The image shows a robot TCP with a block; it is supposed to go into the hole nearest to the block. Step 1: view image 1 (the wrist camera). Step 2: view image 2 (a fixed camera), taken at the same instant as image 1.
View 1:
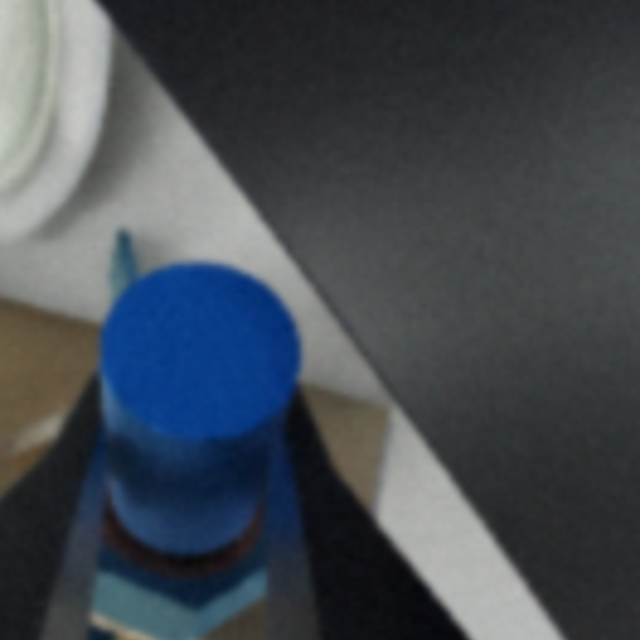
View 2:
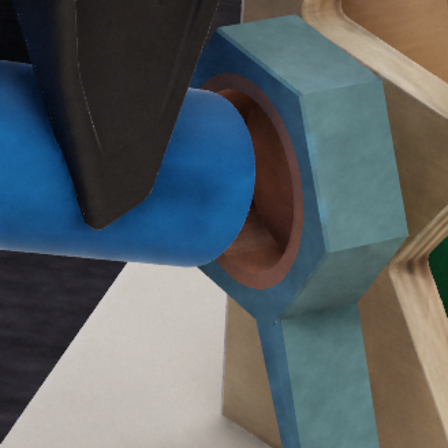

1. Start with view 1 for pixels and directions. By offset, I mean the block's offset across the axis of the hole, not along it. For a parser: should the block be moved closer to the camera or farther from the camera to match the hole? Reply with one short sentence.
It should be moved farther from the camera.
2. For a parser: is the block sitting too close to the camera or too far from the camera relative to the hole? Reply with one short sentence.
It is too close to the camera.
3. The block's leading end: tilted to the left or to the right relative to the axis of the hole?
right
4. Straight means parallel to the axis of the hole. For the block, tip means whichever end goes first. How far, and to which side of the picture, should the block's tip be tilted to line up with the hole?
5° to the left
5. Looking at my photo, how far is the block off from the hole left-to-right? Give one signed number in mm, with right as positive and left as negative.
+0.7 mm
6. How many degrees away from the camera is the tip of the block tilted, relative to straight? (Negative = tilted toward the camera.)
18°
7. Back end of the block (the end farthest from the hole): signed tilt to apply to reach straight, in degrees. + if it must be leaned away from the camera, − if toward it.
18°
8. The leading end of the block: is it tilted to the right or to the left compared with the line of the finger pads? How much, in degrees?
0°
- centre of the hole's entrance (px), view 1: x=175, y=499
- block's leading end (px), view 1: x=185, y=482
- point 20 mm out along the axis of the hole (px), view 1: x=197, y=440
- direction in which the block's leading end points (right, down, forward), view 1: [-0.06, 0.38, 0.92]
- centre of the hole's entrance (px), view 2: x=242, y=181
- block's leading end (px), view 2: x=196, y=178
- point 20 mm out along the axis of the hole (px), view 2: x=139, y=202
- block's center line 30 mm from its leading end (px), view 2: x=55, y=161
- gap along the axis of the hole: 8.7 mm
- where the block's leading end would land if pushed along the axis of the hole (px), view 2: x=240, y=170
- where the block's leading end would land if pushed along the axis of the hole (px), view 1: x=176, y=507
